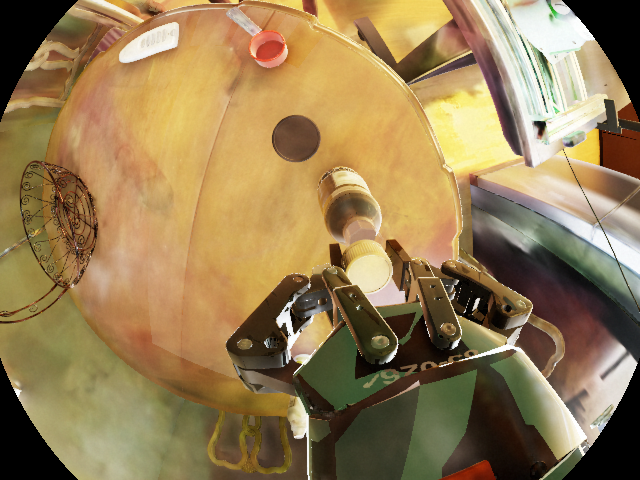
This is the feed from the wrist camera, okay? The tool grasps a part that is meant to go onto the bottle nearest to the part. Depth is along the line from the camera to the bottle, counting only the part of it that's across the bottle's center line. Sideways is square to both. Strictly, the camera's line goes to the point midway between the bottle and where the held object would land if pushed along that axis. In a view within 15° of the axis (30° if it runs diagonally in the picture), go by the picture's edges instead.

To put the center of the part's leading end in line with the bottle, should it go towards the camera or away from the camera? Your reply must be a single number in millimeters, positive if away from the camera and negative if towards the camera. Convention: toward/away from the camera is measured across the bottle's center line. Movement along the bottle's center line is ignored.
-8

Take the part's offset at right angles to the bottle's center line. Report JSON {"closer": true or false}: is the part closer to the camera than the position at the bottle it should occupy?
{"closer": false}

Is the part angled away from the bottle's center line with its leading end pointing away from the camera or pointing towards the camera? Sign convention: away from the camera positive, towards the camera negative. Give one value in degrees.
1

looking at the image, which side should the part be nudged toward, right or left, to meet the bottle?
right

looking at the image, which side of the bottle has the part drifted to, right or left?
left

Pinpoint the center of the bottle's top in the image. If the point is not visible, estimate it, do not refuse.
(365, 244)

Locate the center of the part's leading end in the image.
(363, 261)

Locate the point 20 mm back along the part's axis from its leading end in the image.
(369, 275)

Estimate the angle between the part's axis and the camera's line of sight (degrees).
31 deg

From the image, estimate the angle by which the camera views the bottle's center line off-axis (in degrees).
28 deg

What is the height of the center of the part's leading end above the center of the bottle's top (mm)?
8 mm

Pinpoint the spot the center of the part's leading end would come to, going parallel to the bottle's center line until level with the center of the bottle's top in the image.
(361, 255)
